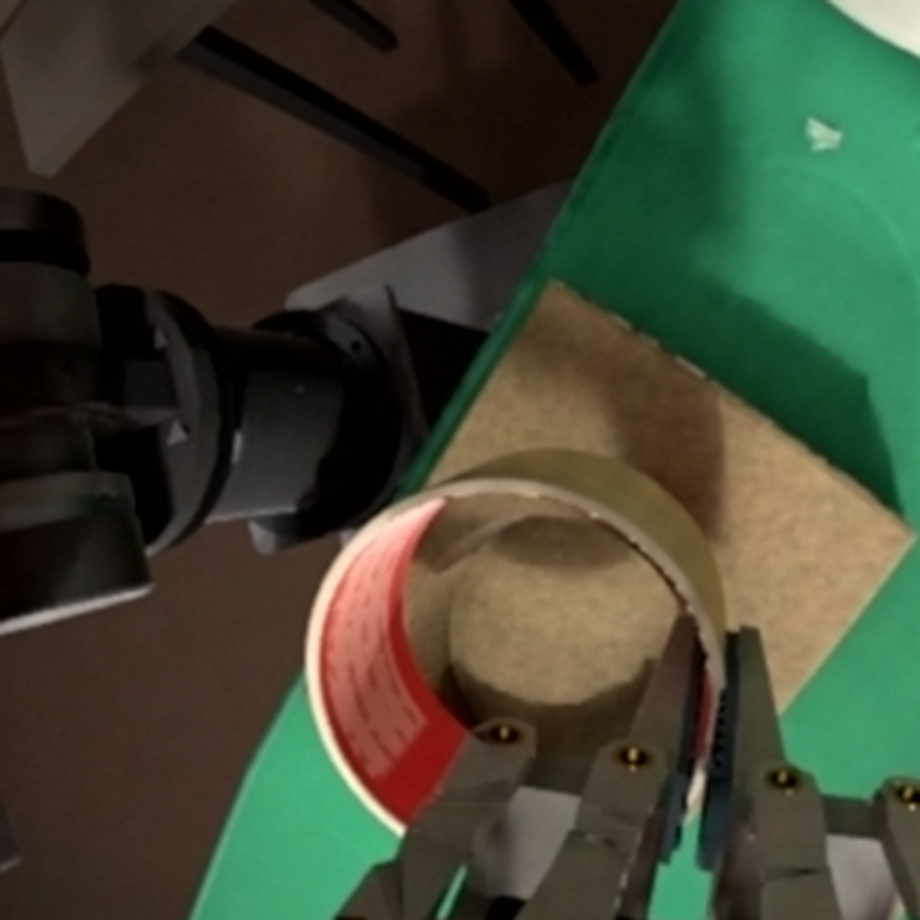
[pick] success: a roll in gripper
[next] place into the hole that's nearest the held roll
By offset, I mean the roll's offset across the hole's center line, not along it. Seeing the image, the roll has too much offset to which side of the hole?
The right

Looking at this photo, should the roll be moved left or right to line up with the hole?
It should be moved left.

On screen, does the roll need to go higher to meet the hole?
No

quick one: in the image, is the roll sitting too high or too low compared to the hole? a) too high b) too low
a

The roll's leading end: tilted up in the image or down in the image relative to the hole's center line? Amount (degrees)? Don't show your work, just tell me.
6 deg up

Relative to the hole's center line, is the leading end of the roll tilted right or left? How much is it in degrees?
8 deg left

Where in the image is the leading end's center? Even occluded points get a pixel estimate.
(554, 618)

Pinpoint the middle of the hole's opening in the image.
(542, 669)

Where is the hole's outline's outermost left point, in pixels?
(405, 654)

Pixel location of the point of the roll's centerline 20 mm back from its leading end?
(536, 646)

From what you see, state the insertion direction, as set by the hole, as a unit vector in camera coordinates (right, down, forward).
[0.38, -0.12, 0.92]

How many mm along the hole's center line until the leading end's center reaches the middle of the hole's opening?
24.3 mm

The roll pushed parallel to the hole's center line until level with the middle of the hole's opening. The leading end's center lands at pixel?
(583, 601)

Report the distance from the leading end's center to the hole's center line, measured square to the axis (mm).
22.7
